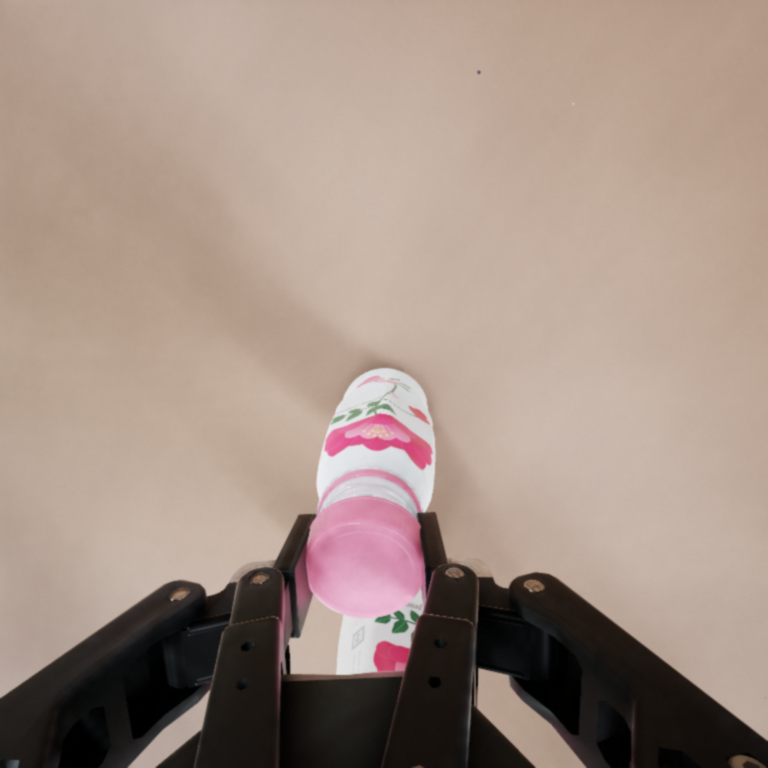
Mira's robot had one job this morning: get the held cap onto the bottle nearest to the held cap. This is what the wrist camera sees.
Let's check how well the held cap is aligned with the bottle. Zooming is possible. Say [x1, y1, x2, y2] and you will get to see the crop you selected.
[270, 430, 480, 640]
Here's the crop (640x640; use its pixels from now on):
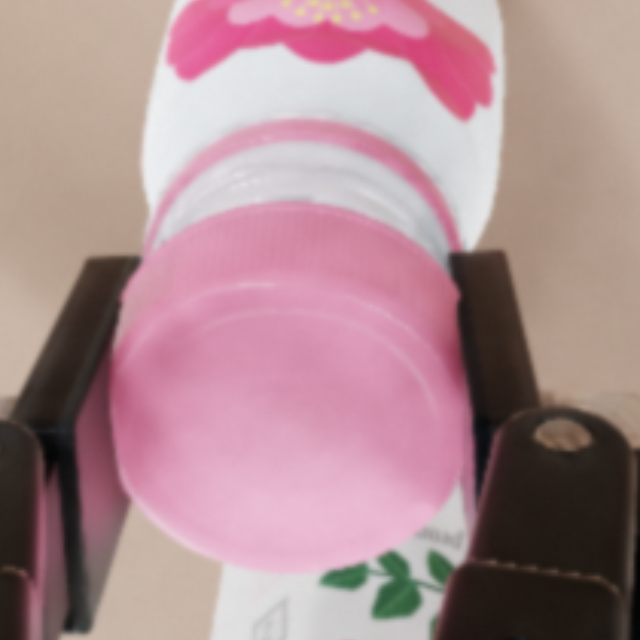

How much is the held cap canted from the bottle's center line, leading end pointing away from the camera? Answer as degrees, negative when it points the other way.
-8

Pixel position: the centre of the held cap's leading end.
(292, 358)

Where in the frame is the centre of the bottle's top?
(295, 332)

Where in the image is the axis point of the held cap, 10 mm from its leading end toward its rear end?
(287, 422)

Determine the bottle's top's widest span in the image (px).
298 px

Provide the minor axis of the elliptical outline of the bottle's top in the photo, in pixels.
272 px

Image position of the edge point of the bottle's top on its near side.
(314, 193)

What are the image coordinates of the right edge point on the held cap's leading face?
(473, 378)

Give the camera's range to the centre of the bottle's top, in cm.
16.3 cm

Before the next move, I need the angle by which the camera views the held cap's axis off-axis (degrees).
40°

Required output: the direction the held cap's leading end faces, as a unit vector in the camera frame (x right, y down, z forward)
[0.01, -0.32, 0.95]

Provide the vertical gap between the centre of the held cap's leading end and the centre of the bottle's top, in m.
0.0054 m

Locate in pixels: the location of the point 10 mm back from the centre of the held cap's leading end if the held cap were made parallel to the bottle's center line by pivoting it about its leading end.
(285, 411)

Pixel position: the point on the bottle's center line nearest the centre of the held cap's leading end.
(291, 358)

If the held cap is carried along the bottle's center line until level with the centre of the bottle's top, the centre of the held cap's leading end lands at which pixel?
(296, 332)
